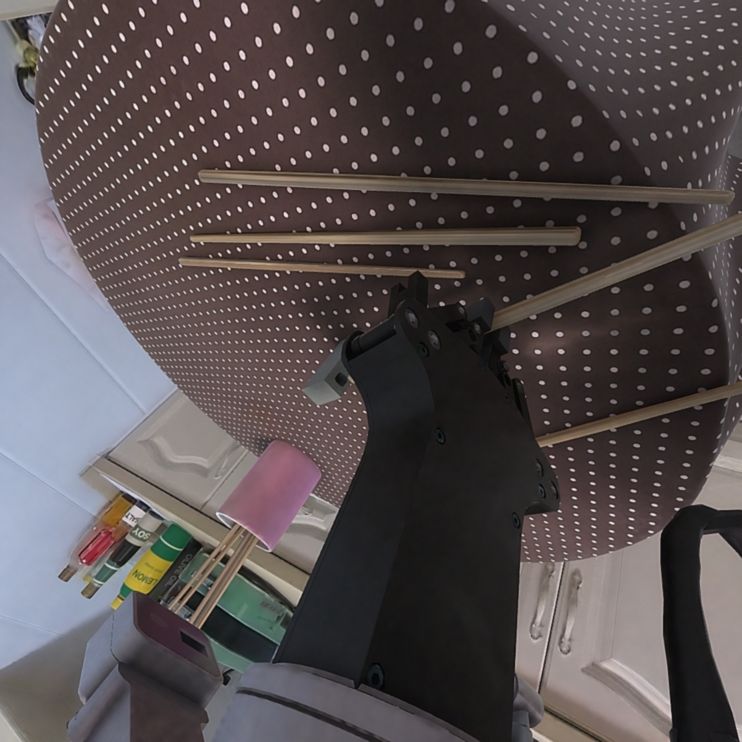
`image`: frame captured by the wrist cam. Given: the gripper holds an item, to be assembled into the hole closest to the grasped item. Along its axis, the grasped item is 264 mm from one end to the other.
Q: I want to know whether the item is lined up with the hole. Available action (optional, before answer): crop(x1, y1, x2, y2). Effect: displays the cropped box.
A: crop(280, 330, 380, 430)
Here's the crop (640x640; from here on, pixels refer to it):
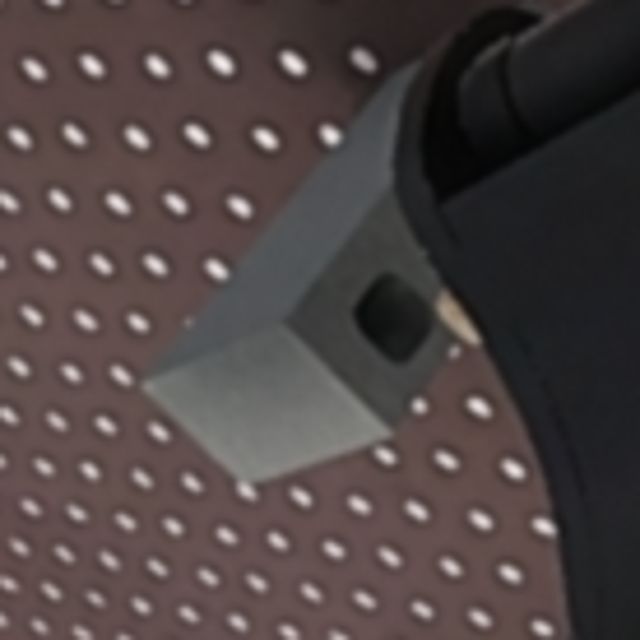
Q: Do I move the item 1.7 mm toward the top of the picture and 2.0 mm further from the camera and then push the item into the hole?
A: Not yet. Swing the item's back end 3 degrees nearer to the camera, pivoting on its leading end. Then make that move, and guide it straight in.
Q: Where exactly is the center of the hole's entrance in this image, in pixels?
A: [394, 317]
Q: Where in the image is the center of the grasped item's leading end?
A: [461, 309]
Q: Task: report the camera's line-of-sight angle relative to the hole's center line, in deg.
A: 35 degrees
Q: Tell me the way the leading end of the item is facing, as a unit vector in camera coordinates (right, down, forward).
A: [-0.63, 0.25, 0.73]
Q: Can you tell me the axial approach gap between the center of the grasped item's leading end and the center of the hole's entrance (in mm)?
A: 13.9 mm
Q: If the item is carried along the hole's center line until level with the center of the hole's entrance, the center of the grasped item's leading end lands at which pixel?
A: [385, 339]
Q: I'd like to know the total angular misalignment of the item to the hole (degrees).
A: 3 degrees
